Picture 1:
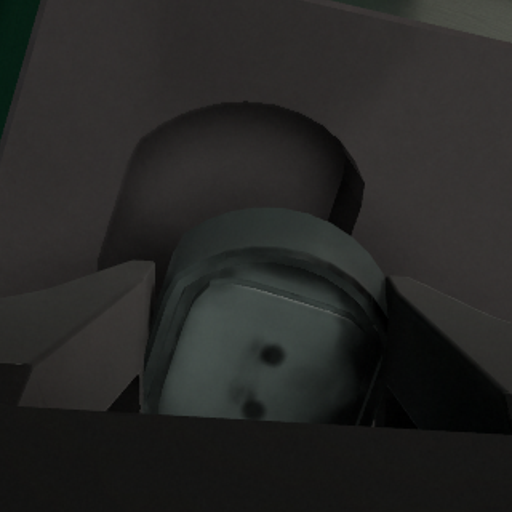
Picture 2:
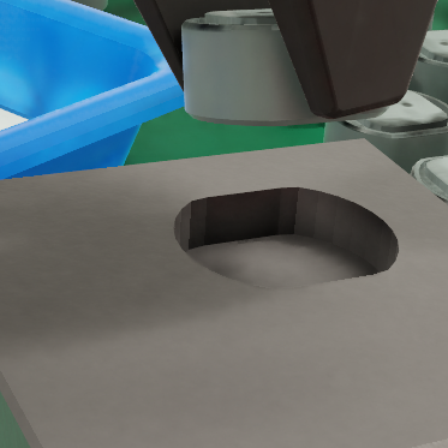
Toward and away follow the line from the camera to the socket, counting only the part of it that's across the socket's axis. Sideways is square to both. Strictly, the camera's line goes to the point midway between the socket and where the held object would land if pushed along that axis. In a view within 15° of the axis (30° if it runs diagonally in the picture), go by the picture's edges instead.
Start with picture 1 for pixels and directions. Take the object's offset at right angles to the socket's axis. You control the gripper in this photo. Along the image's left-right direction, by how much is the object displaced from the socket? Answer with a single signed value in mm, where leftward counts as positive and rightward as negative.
+0.9 mm
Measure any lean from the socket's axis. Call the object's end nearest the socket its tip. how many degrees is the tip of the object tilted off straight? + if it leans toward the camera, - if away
-11°
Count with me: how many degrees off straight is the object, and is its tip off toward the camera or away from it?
11 degrees, away from the camera.
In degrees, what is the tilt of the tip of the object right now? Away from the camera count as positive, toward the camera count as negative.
+11°
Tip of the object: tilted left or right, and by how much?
Right by 12°
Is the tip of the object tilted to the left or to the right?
The tip is tilted to the right.
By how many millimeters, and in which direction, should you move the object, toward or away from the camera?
1.8 mm toward the camera
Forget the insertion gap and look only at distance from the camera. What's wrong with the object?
Too far from the camera.
